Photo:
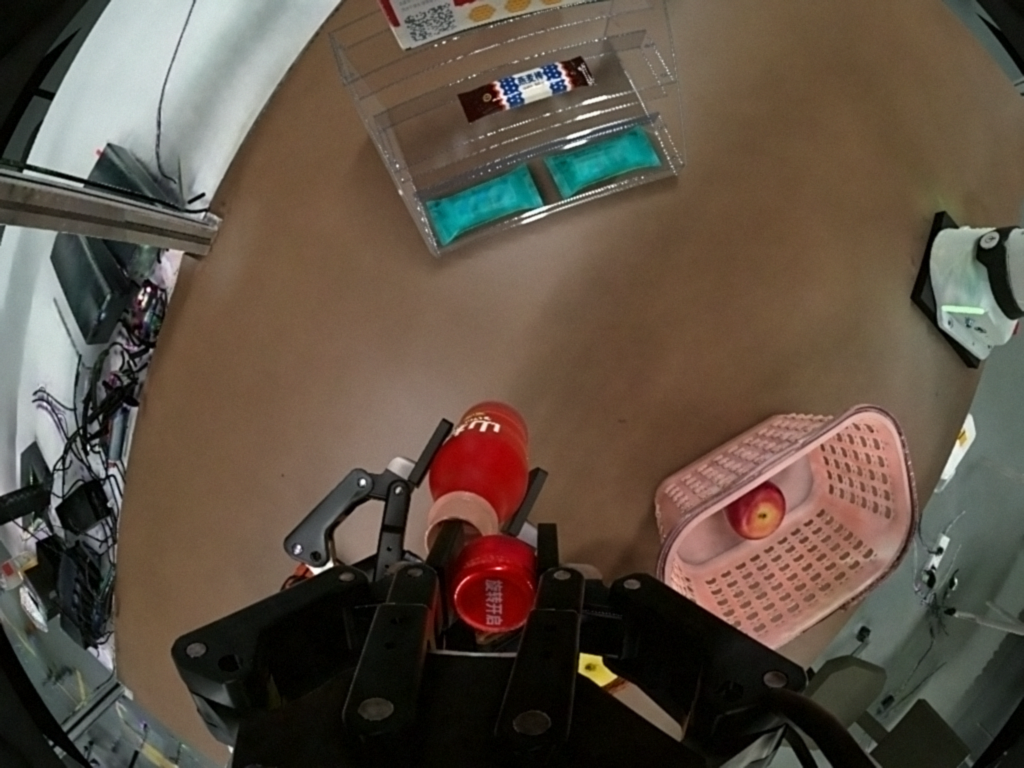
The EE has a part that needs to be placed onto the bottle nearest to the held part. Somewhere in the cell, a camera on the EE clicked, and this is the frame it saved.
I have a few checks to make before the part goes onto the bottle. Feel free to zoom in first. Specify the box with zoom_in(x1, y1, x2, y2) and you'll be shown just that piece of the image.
zoom_in(370, 450, 650, 730)
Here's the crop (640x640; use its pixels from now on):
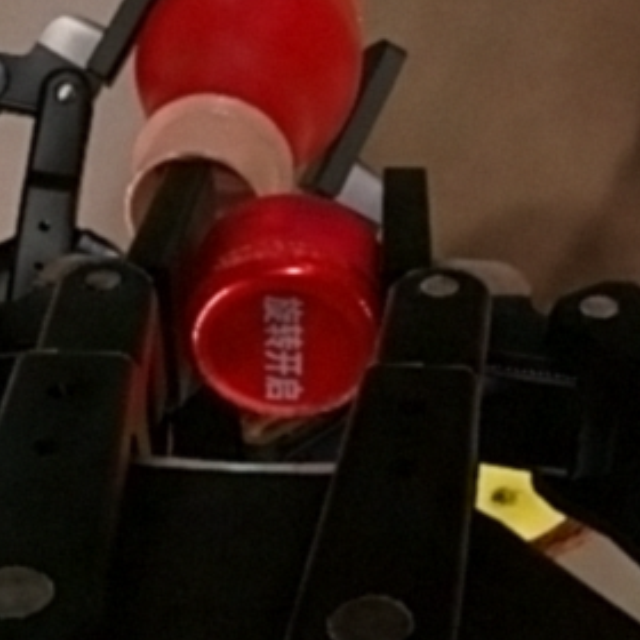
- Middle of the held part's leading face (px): (291, 271)
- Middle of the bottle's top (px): (195, 217)
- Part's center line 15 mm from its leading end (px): (285, 330)
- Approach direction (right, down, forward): [0.05, -0.12, 0.99]
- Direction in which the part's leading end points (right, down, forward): [0.03, -0.18, 0.98]
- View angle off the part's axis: 34°
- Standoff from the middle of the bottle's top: 12.7 mm
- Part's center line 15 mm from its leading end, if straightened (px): (282, 326)
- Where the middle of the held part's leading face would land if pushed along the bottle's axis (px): (298, 232)

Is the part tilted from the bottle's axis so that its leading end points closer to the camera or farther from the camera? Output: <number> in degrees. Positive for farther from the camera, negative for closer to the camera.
-3

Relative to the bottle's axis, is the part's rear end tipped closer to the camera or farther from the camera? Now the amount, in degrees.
Farther, 3°

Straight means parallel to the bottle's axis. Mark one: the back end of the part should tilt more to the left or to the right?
left
